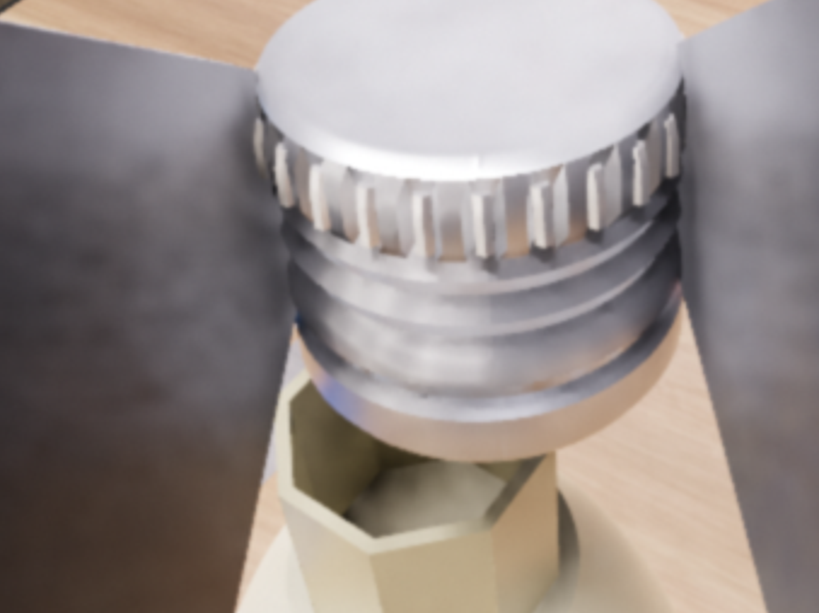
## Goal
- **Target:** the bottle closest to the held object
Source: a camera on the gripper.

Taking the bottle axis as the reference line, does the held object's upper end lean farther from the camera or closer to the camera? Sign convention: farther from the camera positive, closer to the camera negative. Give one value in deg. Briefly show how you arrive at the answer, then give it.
If it were straight, the held object would be seen about 39° from end-on
It's seen about 47° from end-on
Its upper end leans 47 - 39 = 8° farther from the camera, so its lower end points closer to the camera
So: +8
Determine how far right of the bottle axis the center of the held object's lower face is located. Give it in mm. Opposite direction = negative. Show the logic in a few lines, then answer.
Lower end at [492, 321], bottle at [412, 421]
Gap along the axis ≈ 14.0 mm
Pushed straight on, it lands at [499, 414]
Its miss has a component of 87.8 px right
Scale that way ≈ 10.43 px/mm
Offset = 87.8 / 10.43 = 8.4 mm
So: +8.4
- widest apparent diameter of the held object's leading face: 376 px
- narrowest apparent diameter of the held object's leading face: 261 px
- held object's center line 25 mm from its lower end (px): [473, 83]
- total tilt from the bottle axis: 7°
